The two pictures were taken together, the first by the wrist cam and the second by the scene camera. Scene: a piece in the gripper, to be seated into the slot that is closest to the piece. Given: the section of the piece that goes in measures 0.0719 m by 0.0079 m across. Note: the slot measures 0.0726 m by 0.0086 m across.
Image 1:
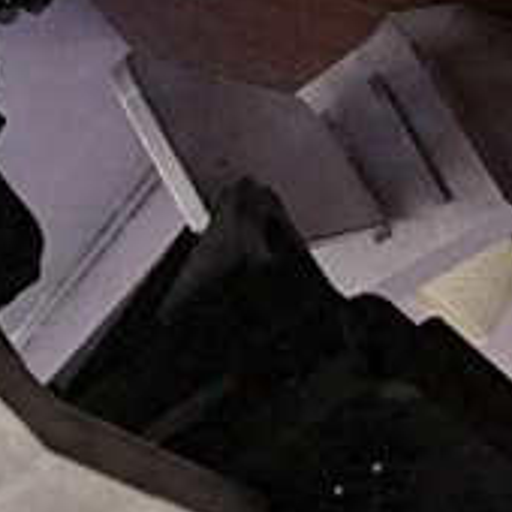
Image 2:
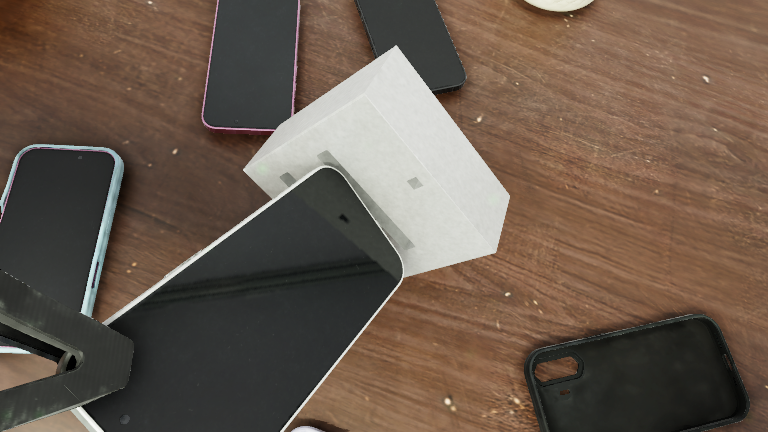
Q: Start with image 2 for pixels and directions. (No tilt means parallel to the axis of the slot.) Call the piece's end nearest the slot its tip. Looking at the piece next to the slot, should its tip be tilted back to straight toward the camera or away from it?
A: Its tip should be tilted back toward the camera.
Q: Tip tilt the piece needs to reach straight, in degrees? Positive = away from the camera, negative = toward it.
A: -6°
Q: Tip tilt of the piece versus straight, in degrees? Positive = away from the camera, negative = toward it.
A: +6°
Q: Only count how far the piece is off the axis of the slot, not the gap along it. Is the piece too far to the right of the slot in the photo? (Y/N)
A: Y
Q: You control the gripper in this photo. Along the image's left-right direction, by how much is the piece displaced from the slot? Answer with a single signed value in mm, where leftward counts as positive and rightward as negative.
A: -3.5 mm
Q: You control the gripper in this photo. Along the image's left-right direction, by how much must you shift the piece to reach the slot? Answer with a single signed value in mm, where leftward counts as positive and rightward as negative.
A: +3.5 mm
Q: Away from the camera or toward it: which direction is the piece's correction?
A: Toward the camera.
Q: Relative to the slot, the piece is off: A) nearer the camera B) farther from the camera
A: B
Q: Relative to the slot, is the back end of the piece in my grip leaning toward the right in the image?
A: No
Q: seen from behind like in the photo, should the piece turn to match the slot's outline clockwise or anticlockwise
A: clockwise
